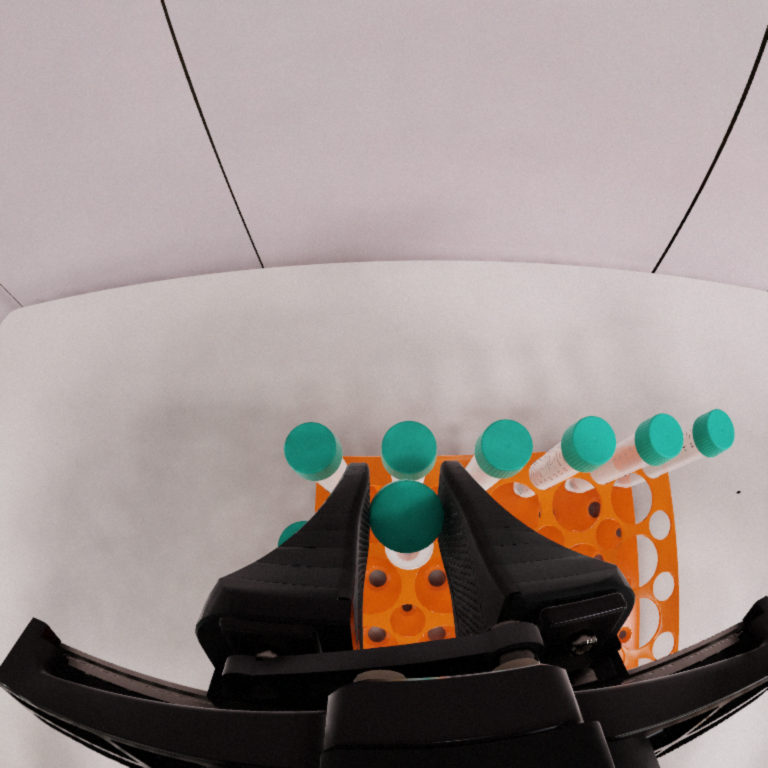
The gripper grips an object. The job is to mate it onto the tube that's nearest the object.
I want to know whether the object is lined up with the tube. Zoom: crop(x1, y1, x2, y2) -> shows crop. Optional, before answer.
crop(330, 470, 480, 620)
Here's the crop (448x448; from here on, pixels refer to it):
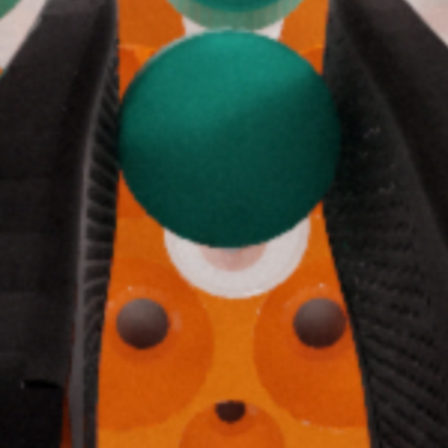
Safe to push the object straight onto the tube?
No. Swing the object's tail end 3.0° left and 7.0° up in the image, pivoting on its bottom. Shift the object 1.3 mm right and 8.8 mm down in the image. Then slide it straight on.
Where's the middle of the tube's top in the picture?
(236, 226)
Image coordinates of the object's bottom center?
(224, 136)
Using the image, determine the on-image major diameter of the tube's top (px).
146
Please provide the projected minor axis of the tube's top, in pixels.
140
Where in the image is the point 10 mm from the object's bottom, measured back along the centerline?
(230, 139)
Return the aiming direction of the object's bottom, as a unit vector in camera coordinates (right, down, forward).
[0.00, 0.30, 0.95]
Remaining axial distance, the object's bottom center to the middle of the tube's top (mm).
Can't tell exactly when looking along the axis: about 16 to 31 mm. A side view would help.
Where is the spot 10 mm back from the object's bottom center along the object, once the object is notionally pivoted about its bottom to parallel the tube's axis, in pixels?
(224, 126)
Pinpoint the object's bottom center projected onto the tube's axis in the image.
(238, 224)
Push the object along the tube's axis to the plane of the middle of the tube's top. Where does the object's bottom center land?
(224, 151)
